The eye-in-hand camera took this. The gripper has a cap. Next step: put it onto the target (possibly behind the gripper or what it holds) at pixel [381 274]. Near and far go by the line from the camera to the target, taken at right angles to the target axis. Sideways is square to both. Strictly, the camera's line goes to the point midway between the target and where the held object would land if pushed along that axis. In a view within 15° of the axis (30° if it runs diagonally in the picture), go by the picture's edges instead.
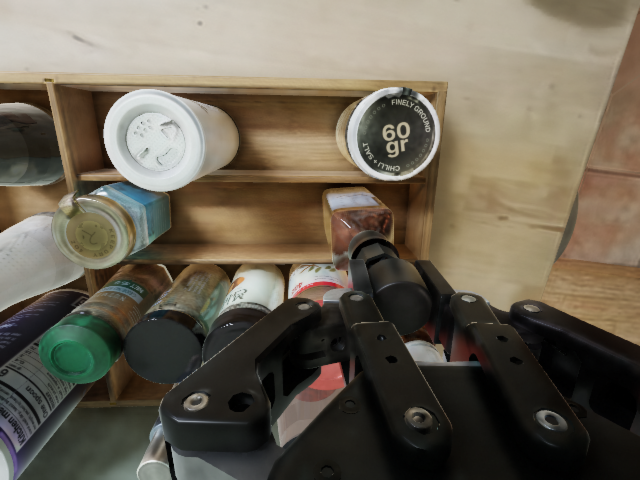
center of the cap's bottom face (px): (391, 283)
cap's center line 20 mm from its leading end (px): (400, 310)
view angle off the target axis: 26°
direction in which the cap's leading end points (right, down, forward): [0.00, -0.43, 0.90]
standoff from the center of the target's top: 8.7 mm
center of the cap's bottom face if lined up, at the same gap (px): (385, 282)
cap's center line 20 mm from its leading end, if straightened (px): (403, 304)

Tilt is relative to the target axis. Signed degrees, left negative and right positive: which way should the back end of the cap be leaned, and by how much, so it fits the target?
+7°

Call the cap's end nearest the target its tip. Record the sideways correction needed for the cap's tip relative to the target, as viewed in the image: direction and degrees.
Left, 7°

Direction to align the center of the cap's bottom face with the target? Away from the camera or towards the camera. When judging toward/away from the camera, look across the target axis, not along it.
towards

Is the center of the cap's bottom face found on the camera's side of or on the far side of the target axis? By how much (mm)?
far side, 1.9 mm

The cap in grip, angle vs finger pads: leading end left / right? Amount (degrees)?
0°

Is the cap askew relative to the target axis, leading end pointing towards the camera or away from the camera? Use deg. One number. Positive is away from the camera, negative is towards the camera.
-5
